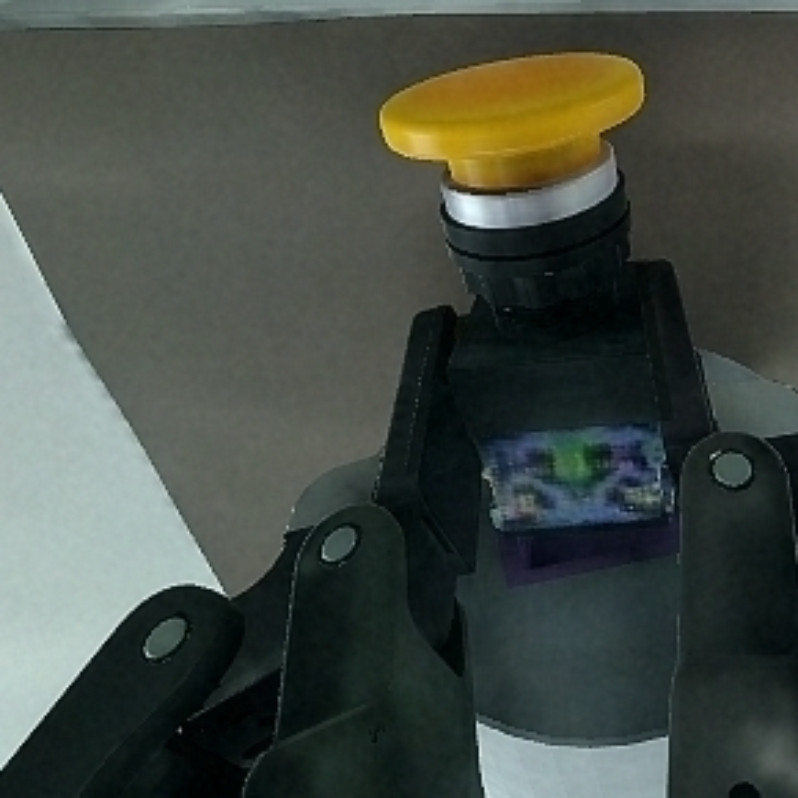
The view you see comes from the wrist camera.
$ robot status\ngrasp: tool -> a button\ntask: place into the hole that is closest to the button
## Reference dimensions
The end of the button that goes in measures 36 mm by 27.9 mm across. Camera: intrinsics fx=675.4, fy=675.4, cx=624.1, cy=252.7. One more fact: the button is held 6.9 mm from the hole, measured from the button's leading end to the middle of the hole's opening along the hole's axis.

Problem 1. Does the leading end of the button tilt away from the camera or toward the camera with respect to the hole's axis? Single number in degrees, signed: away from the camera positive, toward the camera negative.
-5

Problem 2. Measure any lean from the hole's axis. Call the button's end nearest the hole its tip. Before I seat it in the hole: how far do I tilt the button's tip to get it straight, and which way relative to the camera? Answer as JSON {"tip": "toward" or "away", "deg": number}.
{"tip": "away", "deg": 5}

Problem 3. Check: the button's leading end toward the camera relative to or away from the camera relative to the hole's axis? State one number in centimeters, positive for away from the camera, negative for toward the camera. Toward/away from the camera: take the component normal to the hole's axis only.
-0.26

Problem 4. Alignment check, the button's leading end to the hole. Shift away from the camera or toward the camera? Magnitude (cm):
0.26 cm away

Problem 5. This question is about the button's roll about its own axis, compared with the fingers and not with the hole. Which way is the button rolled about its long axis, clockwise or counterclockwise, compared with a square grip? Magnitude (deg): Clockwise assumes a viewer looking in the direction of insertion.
4° clockwise

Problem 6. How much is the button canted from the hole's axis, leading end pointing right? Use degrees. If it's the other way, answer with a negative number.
1

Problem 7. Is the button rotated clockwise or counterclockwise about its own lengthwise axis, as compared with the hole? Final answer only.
clockwise

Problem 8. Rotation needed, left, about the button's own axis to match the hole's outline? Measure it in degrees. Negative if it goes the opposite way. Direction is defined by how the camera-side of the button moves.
-10

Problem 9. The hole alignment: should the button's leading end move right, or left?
right
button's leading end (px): (591, 474)
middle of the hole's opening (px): (606, 484)
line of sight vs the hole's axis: 39°
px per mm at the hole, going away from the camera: 4.0
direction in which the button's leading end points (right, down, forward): [0.13, 0.88, 0.46]
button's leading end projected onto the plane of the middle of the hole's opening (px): (595, 497)
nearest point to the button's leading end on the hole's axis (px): (602, 461)
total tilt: 6°
